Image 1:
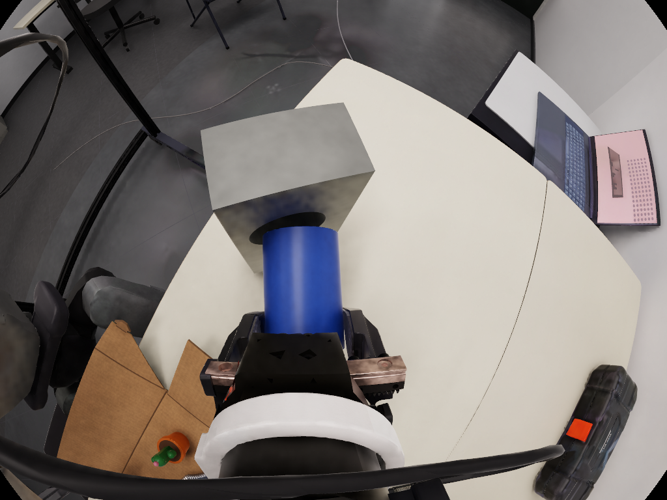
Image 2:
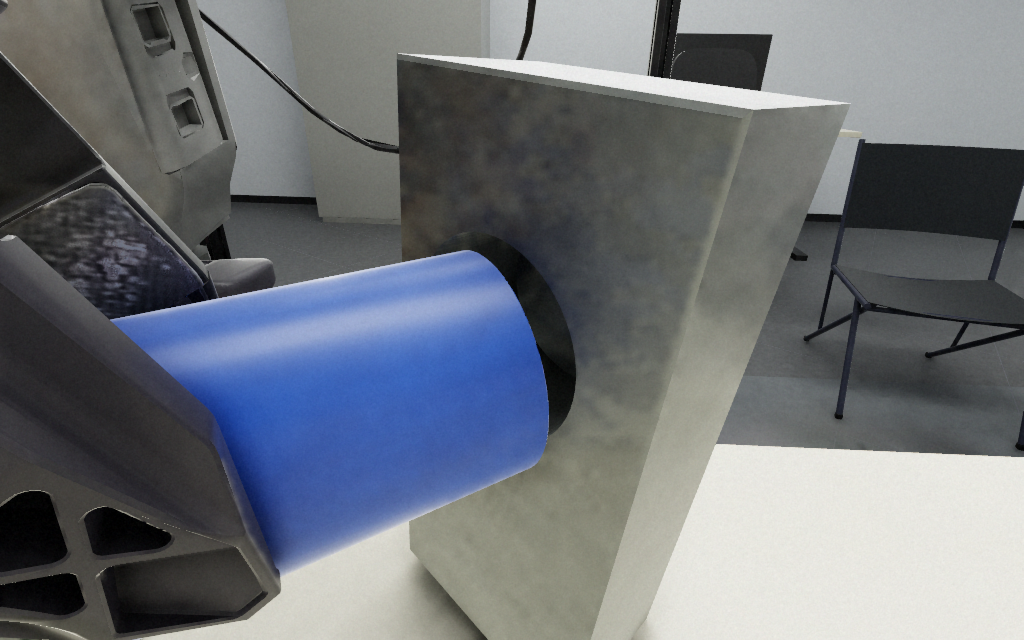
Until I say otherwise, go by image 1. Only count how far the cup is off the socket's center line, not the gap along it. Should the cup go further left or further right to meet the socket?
left

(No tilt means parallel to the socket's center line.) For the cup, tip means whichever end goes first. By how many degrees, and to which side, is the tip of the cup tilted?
15° to the right

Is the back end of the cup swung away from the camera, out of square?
Yes

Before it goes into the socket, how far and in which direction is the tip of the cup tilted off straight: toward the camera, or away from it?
2° toward the camera

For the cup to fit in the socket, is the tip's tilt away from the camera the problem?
No
